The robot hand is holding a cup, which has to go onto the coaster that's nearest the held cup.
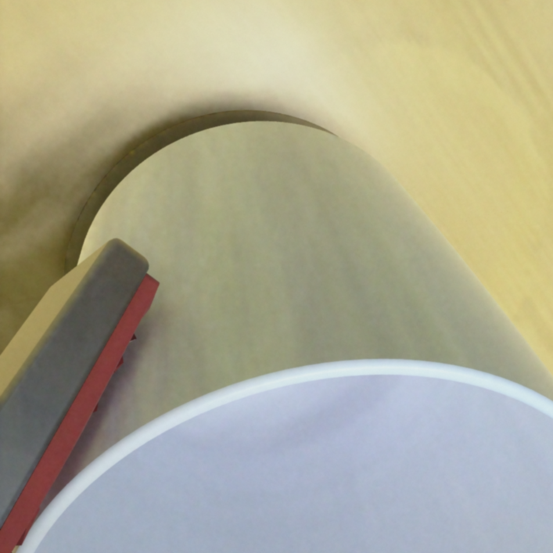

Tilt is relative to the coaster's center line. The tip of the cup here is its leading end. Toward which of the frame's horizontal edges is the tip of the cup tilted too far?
Toward the top edge
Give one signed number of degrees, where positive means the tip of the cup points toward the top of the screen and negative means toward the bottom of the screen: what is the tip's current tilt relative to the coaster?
6.8
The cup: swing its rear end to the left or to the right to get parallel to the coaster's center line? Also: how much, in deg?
7.3° right
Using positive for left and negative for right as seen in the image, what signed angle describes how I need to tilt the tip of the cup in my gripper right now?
7.3°
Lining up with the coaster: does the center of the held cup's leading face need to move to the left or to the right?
Right
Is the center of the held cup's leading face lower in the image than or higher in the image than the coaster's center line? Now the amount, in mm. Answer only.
7.7 mm higher
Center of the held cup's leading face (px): (260, 296)
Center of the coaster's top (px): (248, 290)
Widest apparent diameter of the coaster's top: 355 px
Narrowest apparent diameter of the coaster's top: 328 px
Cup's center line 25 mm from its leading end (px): (272, 349)
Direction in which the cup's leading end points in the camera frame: [-0.15, -0.39, 0.91]
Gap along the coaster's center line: 27.3 mm
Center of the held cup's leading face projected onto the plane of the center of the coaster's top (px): (239, 265)
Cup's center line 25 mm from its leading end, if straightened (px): (287, 335)
